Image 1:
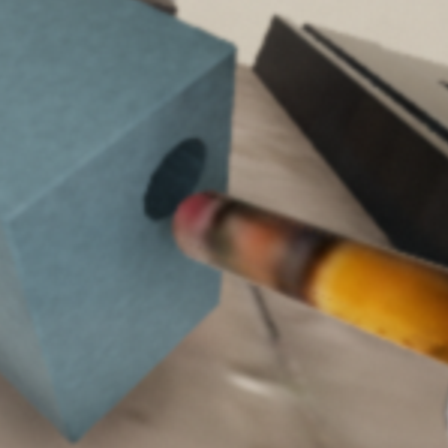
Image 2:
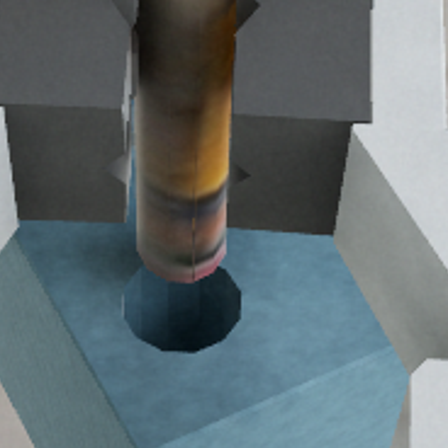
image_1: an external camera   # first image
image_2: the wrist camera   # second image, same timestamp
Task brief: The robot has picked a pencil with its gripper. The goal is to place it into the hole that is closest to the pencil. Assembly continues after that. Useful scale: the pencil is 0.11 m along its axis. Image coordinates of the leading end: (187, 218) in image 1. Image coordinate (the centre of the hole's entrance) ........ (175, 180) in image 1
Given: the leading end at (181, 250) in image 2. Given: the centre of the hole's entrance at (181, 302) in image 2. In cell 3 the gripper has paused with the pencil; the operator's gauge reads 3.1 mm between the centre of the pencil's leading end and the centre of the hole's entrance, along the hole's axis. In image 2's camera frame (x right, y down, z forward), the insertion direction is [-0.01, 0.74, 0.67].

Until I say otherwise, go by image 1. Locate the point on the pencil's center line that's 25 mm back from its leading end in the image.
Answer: (400, 298)
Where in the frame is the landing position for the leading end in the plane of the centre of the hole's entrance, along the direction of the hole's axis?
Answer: (167, 205)
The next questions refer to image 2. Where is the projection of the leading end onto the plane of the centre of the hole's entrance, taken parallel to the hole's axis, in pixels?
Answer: (181, 271)
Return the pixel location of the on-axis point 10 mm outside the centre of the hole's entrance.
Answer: (182, 235)
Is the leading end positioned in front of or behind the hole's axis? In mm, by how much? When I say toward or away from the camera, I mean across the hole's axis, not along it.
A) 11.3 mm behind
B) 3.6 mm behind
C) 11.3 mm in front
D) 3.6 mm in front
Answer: B
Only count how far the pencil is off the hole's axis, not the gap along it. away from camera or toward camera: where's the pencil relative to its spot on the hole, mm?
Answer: away from camera, 3.6 mm
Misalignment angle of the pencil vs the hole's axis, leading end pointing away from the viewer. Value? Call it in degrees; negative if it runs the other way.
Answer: 13
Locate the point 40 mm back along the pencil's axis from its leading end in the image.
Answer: (187, 25)
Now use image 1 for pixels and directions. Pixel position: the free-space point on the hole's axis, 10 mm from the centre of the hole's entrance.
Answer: (244, 222)
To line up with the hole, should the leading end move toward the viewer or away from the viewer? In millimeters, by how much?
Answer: Toward, 1.8 mm
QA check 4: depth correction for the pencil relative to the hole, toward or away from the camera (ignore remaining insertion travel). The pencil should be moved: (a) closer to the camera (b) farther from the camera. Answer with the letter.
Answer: a
